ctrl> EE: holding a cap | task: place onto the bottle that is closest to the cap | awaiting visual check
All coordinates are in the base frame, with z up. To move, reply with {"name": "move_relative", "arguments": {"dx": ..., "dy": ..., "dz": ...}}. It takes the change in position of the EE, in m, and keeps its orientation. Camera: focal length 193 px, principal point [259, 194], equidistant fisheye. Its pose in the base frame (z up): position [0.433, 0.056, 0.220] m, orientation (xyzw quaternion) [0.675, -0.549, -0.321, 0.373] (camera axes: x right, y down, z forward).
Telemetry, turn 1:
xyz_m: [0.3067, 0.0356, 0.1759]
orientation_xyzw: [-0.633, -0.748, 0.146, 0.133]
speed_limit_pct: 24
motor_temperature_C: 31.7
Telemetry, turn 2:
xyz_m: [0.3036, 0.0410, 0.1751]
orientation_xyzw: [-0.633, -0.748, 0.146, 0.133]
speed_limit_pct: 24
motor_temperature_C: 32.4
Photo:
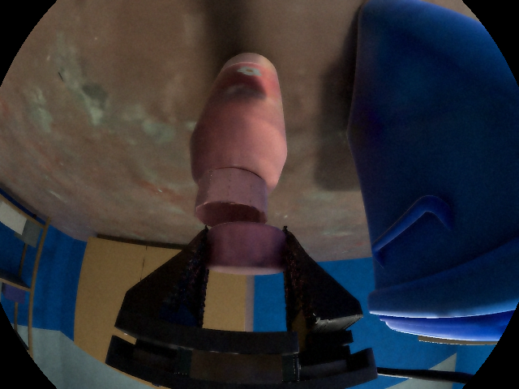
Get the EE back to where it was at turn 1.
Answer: {"name": "move_relative", "arguments": {"dx": 0.0031, "dy": -0.0054, "dz": 0.0008}}
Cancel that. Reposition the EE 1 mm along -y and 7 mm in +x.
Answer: {"name": "move_relative", "arguments": {"dx": 0.0070, "dy": -0.0010, "dz": 0.0000}}
